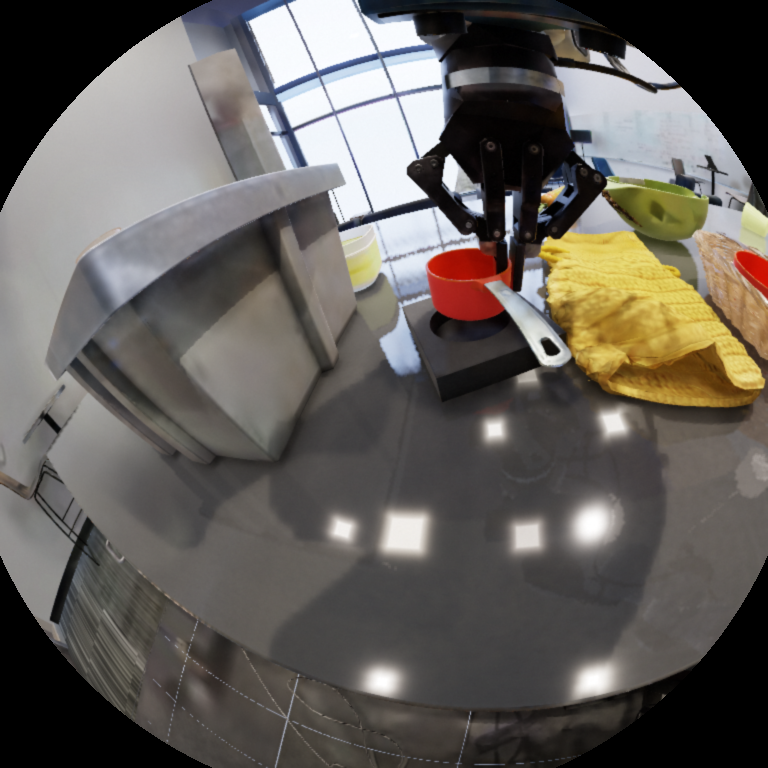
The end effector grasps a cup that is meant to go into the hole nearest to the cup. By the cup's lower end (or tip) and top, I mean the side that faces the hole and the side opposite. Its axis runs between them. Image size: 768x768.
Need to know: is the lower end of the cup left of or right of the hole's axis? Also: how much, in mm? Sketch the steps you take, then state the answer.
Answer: Lower end at (470, 301), hole at (469, 317)
Gap along the axis ≈ 10.0 mm
Pushed straight in, it lands at (472, 312)
Its miss has a component of 3.7 px right
Scale that way ≈ 1.26 px/mm
Offset = 3.7 / 1.26 = 2.9 mm
So: Right, 2.9 mm
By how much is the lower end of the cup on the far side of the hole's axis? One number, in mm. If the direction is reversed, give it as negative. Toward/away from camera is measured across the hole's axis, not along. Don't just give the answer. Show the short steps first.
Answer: Lower end at (470, 301), hole at (469, 317)
Gap along the axis ≈ 10.0 mm
Pushed straight in, it lands at (472, 312)
Its miss has a component of 4.6 px farther from the camera
Scale that way ≈ 0.65 px/mm
Offset = 4.6 / 0.65 = 7.1 mm
So: 7.1
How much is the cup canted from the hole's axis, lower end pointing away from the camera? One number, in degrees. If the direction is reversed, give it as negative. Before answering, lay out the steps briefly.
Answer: Lower end at (470, 301)
30 mm back along its center line: (468, 265)
If it were straight, that would be at (464, 265)
The difference has a component of 0.5 px closer to the camera
At about 0.49 px/mm, that's 0.5 / 0.49 = 1.0 mm
Its top leans asin(1.0 / 30) = 2° that way, so its lower end points farther from the camera
So: 2
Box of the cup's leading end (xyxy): [433, 284, 507, 321]
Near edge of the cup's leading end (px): (474, 322)
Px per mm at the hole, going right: 1.3
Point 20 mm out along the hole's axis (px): (465, 294)
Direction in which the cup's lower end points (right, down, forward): [0.21, 0.70, 0.69]
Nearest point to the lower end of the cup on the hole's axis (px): (467, 305)
